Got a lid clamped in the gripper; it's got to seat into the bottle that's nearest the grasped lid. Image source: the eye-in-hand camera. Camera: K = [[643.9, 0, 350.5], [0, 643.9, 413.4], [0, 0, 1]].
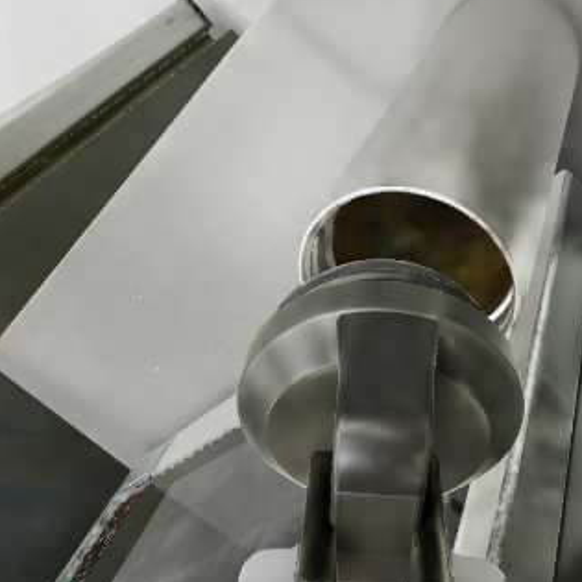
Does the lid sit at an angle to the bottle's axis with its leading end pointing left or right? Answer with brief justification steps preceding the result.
Leading end at (381, 346)
50 mm back along its center line: (375, 484)
If it were straight, that would be at (323, 477)
The difference has a component of 49.6 px right
At about 4.11 px/mm, that's 49.6 / 4.11 = 12.1 mm
Its back end leans asin(12.1 / 50) = 14° that way, so its leading end points left
So: left
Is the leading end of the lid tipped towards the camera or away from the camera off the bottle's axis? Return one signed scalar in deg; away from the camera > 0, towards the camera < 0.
4
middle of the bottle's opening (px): (404, 293)
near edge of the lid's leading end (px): (416, 261)
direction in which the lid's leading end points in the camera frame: [0.06, -0.74, 0.67]
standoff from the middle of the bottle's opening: 27.8 mm
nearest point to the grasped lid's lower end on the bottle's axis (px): (379, 348)
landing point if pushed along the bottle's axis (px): (405, 291)
